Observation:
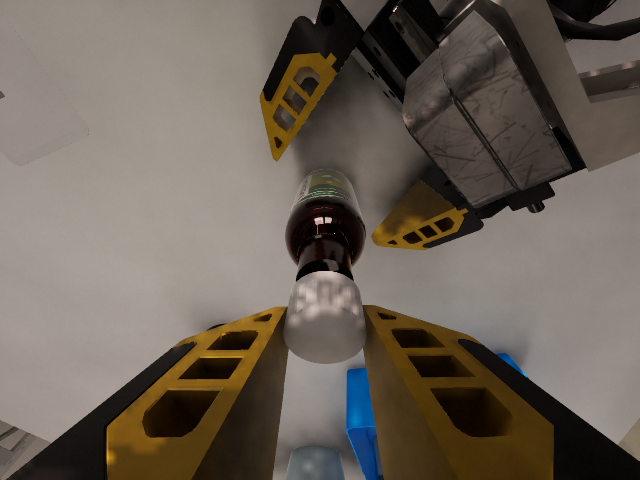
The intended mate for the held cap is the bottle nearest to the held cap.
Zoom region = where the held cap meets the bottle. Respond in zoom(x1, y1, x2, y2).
zoom(250, 220, 380, 350)
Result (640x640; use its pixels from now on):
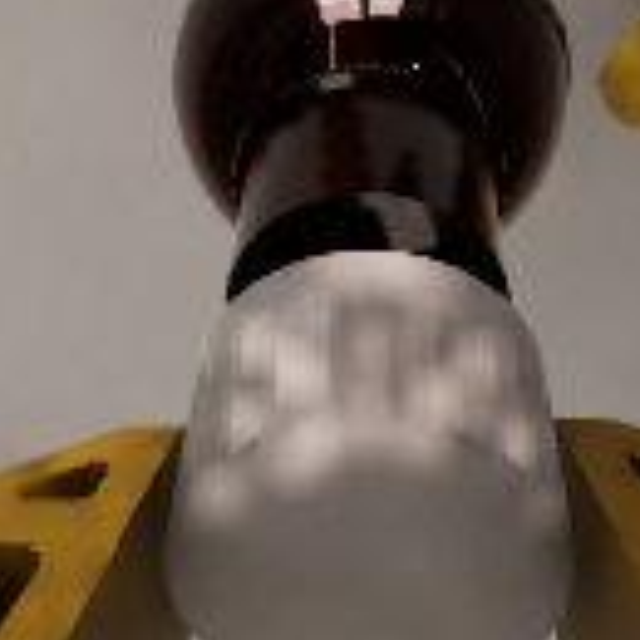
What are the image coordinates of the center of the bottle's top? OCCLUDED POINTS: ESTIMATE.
[367, 309]
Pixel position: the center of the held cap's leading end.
[370, 389]
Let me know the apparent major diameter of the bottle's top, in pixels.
285 px
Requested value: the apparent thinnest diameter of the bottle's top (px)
217 px
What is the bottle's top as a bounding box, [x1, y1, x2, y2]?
[225, 192, 510, 411]
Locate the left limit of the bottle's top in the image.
[224, 307]
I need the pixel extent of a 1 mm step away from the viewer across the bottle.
8.5
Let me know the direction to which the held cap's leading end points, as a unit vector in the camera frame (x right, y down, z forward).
[0.03, -0.48, 0.88]
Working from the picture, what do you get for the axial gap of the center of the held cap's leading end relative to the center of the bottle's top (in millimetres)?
7.2 mm
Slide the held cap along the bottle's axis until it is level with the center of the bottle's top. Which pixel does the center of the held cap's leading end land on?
[371, 331]
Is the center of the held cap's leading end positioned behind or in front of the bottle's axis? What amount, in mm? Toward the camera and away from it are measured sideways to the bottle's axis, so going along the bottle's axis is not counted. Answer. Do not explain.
Behind, 2.7 mm
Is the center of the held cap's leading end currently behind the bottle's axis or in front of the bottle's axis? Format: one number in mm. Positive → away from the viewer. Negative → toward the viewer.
2.7
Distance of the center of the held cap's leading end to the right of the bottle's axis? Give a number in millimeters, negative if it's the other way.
0.3
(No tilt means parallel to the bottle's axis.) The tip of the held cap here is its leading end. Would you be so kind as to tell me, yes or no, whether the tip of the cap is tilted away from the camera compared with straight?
Yes
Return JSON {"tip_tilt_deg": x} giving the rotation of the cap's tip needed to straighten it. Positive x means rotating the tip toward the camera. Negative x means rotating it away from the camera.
{"tip_tilt_deg": 1.9}
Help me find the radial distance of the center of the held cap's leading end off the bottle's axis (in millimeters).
2.7 mm
